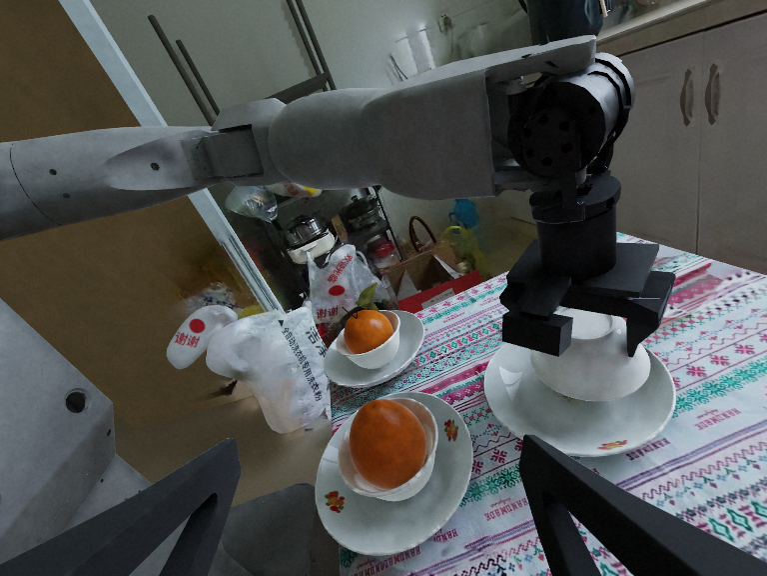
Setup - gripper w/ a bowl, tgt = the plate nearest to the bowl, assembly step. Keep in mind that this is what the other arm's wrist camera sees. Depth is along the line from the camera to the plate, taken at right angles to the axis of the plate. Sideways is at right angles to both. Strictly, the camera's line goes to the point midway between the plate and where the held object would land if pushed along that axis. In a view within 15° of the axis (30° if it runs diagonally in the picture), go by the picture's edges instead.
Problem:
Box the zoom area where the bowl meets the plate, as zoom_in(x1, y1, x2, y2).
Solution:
zoom_in(407, 160, 767, 520)
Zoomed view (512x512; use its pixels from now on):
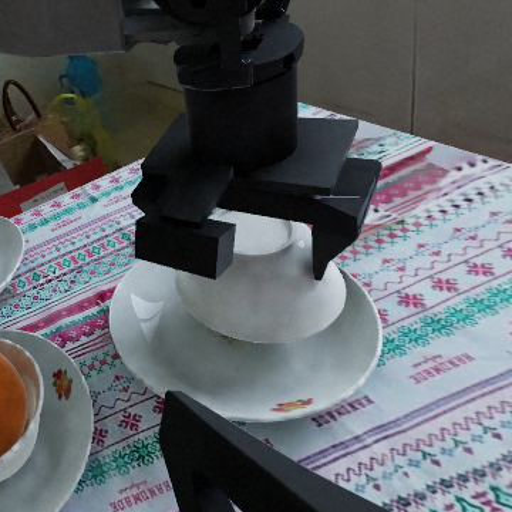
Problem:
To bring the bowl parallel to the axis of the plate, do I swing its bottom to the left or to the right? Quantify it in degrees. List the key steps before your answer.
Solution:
Bottom at (253, 282)
50 mm back along its center line: (251, 234)
If it were straight, that would be at (246, 231)
The difference has a component of 3.4 px to the right
At about 1.61 px/mm, that's 3.4 / 1.61 = 2.1 mm
Its upper end leans asin(2.1 / 50) = 2° that way, so its bottom points to the left
=> 2 degrees right
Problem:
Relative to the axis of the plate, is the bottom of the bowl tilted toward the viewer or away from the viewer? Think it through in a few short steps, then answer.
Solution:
If it were straight, the bowl would be seen about 45° from end-on
It's seen about 42° from end-on
Its upper end leans 45 - 42 = 3° toward the viewer, so its bottom points away from the viewer
=> Away
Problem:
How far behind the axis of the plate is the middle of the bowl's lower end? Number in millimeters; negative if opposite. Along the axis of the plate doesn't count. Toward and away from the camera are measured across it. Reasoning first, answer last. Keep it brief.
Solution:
Bottom at (253, 282), plate at (226, 309)
Gap along the axis ≈ 6.0 mm
Pushed straight in, it lands at (254, 287)
Its miss has a component of 21.4 px away from the viewer
Scale that way ≈ 0.98 px/mm
Offset = 21.4 / 0.98 = 21.8 mm
=> 21.8
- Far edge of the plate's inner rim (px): (217, 235)
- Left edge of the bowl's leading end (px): (175, 282)
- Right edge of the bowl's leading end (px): (343, 281)
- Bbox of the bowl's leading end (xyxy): [175, 232, 345, 343]
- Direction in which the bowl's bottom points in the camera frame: [0.35, 0.79, 0.51]
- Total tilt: 5 degrees
